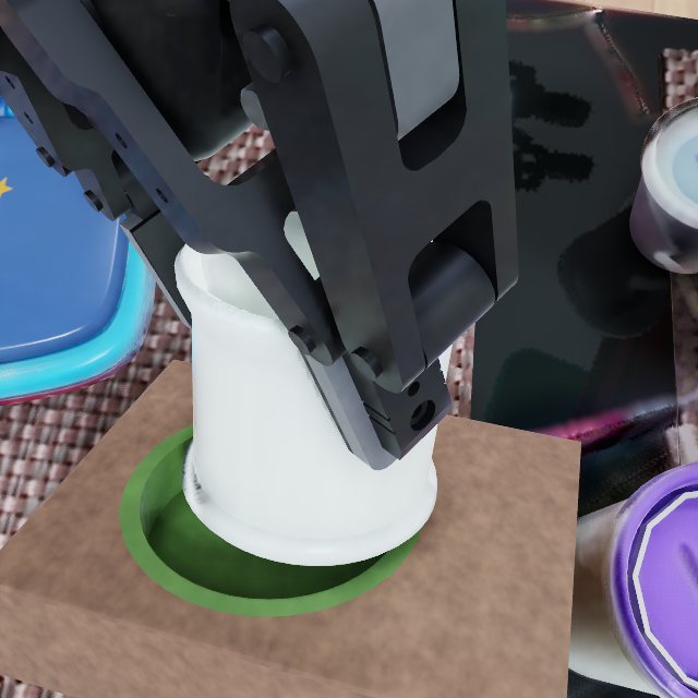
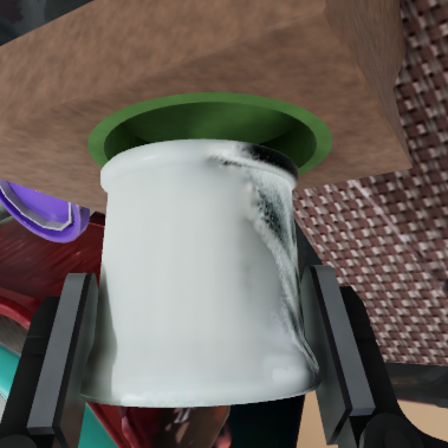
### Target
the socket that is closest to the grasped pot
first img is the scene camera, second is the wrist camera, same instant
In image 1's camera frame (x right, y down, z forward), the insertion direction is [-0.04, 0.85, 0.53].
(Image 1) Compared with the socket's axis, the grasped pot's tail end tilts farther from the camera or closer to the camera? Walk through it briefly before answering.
Leading end at (310, 478)
20 mm back along its center line: (315, 414)
If it were straight, that would be at (311, 416)
The difference has a component of 2.1 px farther from the camera
At about 2.45 px/mm, that's 2.1 / 2.45 = 0.9 mm
Its tail end leans asin(0.9 / 20) = 3° that way, so its leading end points closer to the camera
Answer: farther

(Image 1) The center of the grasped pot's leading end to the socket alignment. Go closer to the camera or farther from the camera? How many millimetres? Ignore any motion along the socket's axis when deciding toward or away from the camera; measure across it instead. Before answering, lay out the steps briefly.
Image 1: leading end at (310, 478), socket at (274, 495)
Image 2: leading end at (200, 172), socket at (210, 154)
Let g be the gap along the axis, d the offset away from image 1's camera, and s the offset to the right in image 1
s ≈ 9.2 mm
In image 1 it looks 4.0 mm out along the axis: 0.74 g + 0.68 d - 0.02 s = 4.0
In image 2 it looks -3.5 mm across the axis (right is positive): 0.77 d - 0.64 s = -3.5
Solving: g = 2.8 mm, d = 3.1 mm
Answer: closer, 3.1 mm

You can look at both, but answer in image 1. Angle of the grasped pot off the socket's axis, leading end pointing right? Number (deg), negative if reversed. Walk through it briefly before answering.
Leading end at (310, 478)
20 mm back along its center line: (315, 414)
If it were straight, that would be at (311, 416)
The difference has a component of 4.4 px right
At about 4.07 px/mm, that's 4.4 / 4.07 = 1.1 mm
Its tail end leans asin(1.1 / 20) = 3° that way, so its leading end points left
Answer: -3
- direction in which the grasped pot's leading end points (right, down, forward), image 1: [-0.09, 0.87, 0.49]
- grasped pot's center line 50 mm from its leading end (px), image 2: (200, 341)
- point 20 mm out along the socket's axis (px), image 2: (211, 216)
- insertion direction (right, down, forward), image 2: [-0.02, -0.87, 0.49]
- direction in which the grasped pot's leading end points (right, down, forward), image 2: [-0.02, -0.90, 0.43]
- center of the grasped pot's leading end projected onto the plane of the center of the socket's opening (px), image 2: (200, 165)
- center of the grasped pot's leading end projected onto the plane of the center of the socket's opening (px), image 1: (310, 486)
